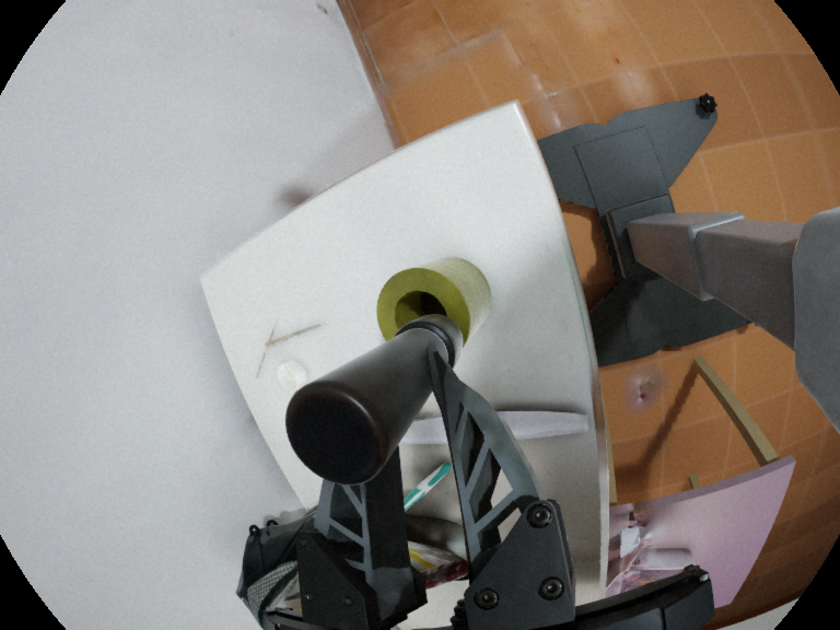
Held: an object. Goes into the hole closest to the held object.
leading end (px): (436,341)
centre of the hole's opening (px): (420,318)
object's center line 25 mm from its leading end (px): (426,350)
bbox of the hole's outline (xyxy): [394, 290, 447, 346]
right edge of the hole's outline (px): (447,322)
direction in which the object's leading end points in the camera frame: [0.24, -0.11, 0.96]
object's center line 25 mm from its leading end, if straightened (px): (418,358)
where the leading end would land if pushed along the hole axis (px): (439,338)
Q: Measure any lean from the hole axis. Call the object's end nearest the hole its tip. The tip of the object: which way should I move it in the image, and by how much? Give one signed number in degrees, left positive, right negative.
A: -9°
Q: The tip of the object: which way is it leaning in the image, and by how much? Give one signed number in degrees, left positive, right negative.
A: 9°
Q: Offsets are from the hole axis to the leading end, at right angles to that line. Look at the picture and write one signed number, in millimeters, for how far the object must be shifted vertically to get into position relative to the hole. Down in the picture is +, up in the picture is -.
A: -10.0 mm
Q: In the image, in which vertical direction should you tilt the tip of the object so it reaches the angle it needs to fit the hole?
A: Up
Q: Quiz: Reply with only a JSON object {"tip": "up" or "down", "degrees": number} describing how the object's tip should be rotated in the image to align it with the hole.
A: {"tip": "up", "degrees": 10}
